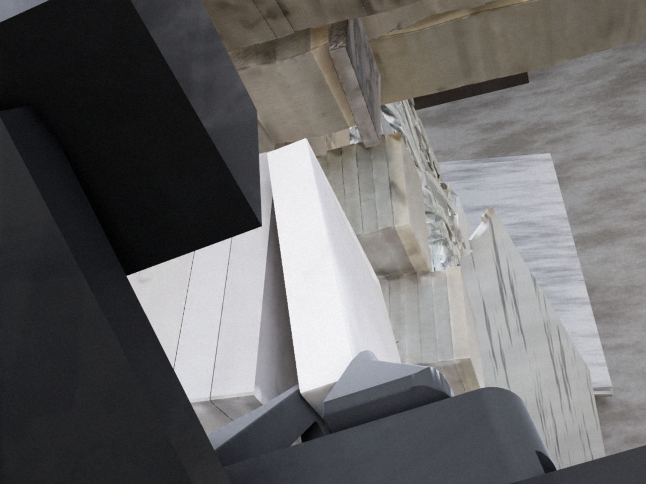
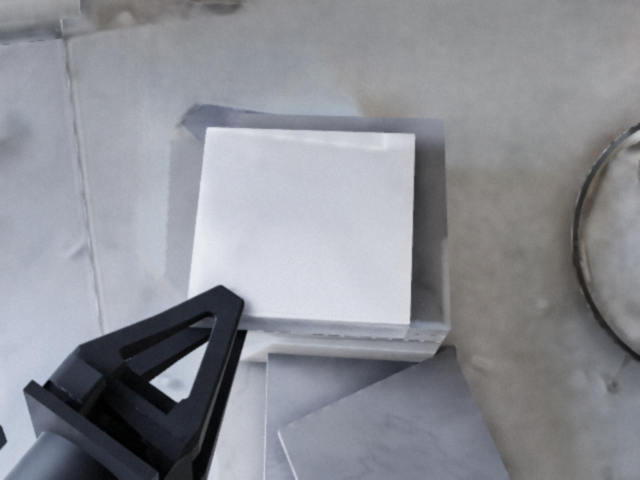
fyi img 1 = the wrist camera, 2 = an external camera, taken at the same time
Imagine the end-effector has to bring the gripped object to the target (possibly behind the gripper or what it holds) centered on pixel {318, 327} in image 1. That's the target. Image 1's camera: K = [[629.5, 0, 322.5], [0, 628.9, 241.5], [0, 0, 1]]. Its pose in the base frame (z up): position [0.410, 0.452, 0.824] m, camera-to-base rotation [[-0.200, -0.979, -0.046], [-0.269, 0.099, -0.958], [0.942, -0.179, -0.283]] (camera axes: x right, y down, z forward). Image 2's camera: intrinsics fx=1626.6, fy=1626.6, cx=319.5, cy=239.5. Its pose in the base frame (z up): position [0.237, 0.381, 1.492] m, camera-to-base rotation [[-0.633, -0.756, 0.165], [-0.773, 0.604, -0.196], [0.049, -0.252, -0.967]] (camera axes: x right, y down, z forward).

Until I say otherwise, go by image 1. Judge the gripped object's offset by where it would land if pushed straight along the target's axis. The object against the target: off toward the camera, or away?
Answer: toward the camera
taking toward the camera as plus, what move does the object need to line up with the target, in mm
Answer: -22.9 mm
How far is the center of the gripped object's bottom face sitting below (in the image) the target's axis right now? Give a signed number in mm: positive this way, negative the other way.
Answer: 0.6
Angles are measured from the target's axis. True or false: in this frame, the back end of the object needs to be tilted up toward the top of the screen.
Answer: False
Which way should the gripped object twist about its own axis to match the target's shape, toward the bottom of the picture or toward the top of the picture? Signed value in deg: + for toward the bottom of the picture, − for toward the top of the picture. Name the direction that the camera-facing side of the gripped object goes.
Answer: 1
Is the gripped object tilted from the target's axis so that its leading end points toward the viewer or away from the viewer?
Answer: Toward
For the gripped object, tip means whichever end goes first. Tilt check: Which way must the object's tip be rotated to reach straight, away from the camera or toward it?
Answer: The tip must be rotated 6° away from the camera.
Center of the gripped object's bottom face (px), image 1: [332, 326]
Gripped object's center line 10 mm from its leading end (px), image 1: [358, 318]
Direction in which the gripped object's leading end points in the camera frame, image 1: [-0.93, 0.33, 0.16]
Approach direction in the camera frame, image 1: [-0.94, 0.18, 0.28]
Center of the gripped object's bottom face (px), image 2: [302, 235]
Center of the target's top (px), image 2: [343, 219]
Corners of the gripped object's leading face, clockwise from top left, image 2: [201, 137], [411, 149], [409, 338], [187, 326]
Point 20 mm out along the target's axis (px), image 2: [345, 208]
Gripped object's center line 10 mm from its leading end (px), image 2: [303, 225]
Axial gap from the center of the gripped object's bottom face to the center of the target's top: 12.9 mm
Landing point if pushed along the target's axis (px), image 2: [301, 242]
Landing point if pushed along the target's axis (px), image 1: [299, 331]
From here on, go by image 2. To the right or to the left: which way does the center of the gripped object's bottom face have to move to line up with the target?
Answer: Right
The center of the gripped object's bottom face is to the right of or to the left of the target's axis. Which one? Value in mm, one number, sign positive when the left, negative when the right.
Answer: 17.4
